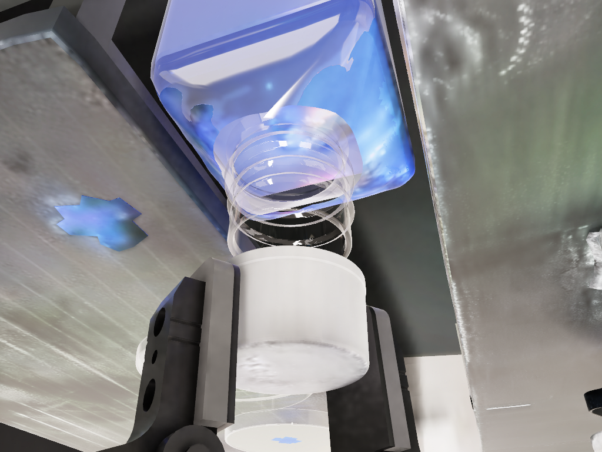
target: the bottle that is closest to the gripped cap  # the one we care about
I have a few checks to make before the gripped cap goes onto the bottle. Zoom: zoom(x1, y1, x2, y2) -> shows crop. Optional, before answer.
zoom(150, 160, 400, 410)
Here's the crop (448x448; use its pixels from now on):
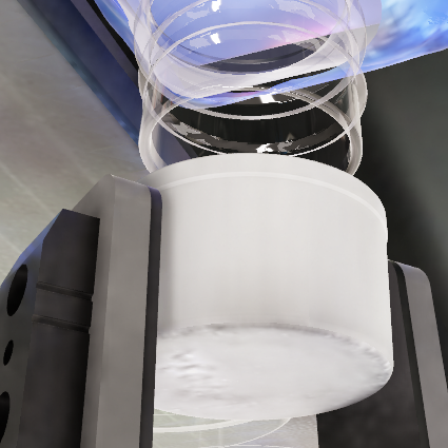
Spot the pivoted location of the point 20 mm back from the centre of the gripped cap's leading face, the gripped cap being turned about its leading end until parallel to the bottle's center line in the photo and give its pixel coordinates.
[248, 353]
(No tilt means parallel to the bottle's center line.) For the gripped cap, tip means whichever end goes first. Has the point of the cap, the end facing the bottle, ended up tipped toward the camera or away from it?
Toward the camera
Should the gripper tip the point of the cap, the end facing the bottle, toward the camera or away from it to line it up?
Away from it
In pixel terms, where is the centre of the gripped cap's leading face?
[248, 225]
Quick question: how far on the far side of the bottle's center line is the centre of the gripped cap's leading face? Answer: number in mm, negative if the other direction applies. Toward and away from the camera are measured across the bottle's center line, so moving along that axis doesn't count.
+5.9
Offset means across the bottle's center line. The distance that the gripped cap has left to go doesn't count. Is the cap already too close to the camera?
No
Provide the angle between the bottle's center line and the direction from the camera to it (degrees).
56°
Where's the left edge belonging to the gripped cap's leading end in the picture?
[112, 225]
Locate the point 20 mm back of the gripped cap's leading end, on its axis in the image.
[248, 354]
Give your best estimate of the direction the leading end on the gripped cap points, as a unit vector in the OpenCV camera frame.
[-0.01, -0.82, 0.57]
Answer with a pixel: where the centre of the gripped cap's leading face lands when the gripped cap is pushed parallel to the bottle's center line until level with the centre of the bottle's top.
[249, 179]
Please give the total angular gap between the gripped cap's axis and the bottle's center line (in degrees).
2°
